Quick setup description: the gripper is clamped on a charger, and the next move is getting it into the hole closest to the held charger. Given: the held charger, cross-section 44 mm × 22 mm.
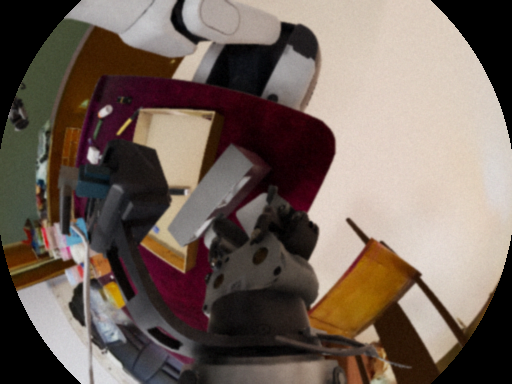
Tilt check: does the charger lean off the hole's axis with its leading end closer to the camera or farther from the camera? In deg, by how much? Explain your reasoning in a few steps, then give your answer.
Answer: If it were straight, the charger would be seen about 83° from end-on
It's seen about 73° from end-on
Its tail end leans 83 - 73 = 10° closer to the camera, so its leading end points farther from the camera
Answer: 10 degrees farther
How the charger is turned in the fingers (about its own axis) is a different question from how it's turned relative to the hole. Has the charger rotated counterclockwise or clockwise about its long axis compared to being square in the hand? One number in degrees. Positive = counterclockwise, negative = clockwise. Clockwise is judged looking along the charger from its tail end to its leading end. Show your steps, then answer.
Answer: Across its leading end, its midline runs from (238, 213) to (266, 194)
Square in the fingers, that would run from (240, 213) to (264, 193)
So it's rolled about 16° clockwise
Answer: -16
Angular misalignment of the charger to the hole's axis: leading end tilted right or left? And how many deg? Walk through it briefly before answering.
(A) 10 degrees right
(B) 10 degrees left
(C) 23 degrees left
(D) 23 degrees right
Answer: Leading end at (252, 203)
10 mm back along its center line: (256, 210)
If it were straight, that would be at (257, 209)
The difference has a component of 1.5 px left
At about 0.86 px/mm, that's 1.5 / 0.86 = 1.7 mm
Its tail end leans asin(1.7 / 10) = 10° that way, so its leading end points right
Answer: A
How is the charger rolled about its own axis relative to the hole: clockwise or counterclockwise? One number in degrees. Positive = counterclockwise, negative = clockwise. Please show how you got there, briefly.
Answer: Across its leading end, its midline runs from (238, 213) to (266, 194)
Matched to the hole, that would run from (240, 213) to (264, 193)
So it's rolled about 16° clockwise
Answer: -16
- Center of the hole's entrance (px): (233, 192)
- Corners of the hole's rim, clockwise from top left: (242, 179), (249, 178), (226, 203), (218, 206)
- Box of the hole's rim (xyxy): [218, 178, 249, 206]
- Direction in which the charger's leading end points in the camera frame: [-0.53, -0.78, 0.33]
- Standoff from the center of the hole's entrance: 26.3 mm
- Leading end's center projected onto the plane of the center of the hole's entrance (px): (236, 188)
